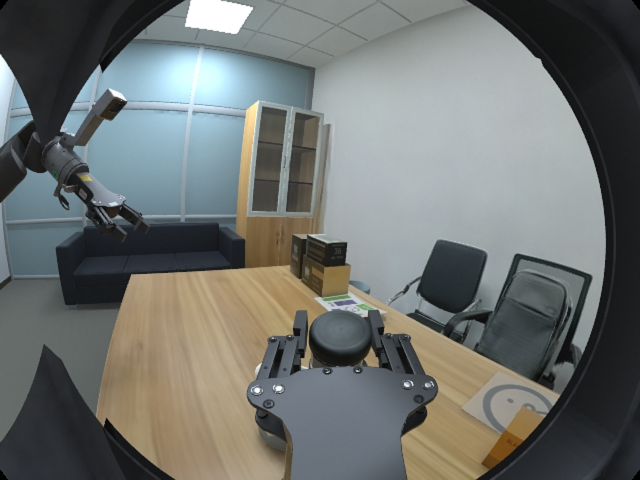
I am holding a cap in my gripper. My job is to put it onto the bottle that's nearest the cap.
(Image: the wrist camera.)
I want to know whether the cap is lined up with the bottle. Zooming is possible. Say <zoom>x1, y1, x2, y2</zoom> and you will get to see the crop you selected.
<zoom>280, 300, 390, 410</zoom>
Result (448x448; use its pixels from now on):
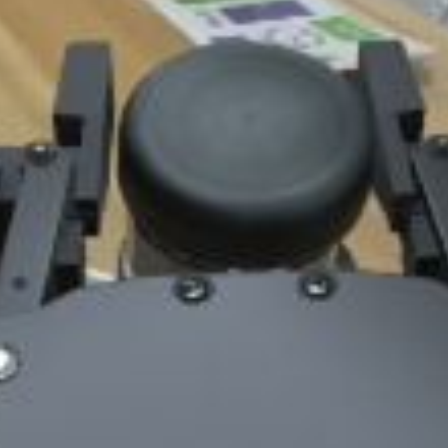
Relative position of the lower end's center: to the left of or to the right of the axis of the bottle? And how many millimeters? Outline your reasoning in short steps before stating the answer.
Lower end at (244, 171), bottle at (236, 212)
Gap along the axis ≈ 8.0 mm
Pushed straight on, it lands at (238, 211)
Its miss has a component of 1.7 px to the right
Scale that way ≈ 6.03 px/mm
Offset = 1.7 / 6.03 = 0.3 mm
So: 0.3 mm right
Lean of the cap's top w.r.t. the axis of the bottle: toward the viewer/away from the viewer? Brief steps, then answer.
If it were straight, the cap would be seen about 58° from end-on
It's seen about 41° from end-on
Its top leans 58 - 41 = 17° toward the viewer, so its lower end points away from the viewer
So: toward
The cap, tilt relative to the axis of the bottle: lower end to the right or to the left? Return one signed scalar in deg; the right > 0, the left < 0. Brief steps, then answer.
Lower end at (244, 171)
10 mm back along its center line: (248, 131)
If it were straight, that would be at (251, 119)
The difference has a component of 1.0 px to the left
At about 6.33 px/mm, that's 1.0 / 6.33 = 0.2 mm
Its top leans asin(0.2 / 10) = 1° that way, so its lower end points to the right
So: 1
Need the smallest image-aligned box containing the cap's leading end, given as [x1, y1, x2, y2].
[116, 84, 370, 272]
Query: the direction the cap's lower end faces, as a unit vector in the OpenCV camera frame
[-0.03, 0.88, 0.47]
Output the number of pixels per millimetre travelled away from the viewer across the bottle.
3.3
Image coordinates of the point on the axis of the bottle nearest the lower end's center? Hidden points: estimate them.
(242, 173)
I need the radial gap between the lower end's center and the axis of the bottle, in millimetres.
0.6
